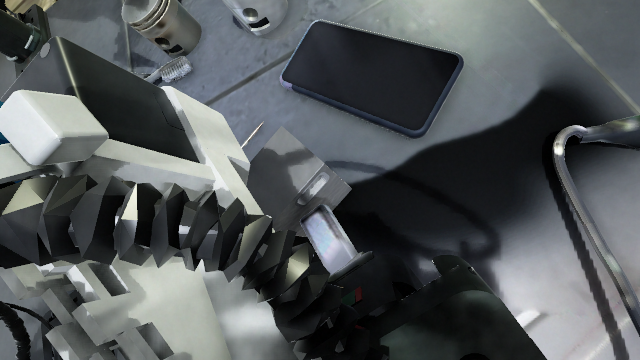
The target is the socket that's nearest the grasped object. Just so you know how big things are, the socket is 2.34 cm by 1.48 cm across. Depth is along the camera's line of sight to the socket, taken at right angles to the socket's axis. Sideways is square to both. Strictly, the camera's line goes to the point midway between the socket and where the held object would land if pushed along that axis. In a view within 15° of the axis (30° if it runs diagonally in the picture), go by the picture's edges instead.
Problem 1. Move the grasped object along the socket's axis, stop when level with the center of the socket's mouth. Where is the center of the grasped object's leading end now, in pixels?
(302, 201)
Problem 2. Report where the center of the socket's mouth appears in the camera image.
(312, 190)
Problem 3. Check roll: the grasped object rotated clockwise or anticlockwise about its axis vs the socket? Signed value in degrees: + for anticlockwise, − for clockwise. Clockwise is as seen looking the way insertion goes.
3
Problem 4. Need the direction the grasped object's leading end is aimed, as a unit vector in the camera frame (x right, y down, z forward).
[-0.50, -0.78, 0.38]
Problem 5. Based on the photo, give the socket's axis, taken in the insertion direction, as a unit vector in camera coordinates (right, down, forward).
[-0.67, -0.62, 0.41]
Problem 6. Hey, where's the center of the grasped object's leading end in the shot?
(312, 211)
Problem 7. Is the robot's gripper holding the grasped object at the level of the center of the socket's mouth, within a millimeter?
no
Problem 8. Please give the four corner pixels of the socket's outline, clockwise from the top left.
(321, 173), (328, 179), (305, 205), (295, 202)
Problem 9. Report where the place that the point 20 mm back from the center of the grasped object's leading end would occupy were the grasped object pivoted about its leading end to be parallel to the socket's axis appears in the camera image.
(334, 234)
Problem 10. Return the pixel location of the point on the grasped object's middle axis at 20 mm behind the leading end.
(329, 239)
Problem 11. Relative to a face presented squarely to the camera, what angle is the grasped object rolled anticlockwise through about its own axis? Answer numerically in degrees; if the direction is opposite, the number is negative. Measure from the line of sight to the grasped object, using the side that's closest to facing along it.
17
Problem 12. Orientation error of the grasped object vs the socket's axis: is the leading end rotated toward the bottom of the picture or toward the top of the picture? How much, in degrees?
13 degrees up
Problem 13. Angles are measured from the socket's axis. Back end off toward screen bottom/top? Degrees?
Toward screen bottom, 13°
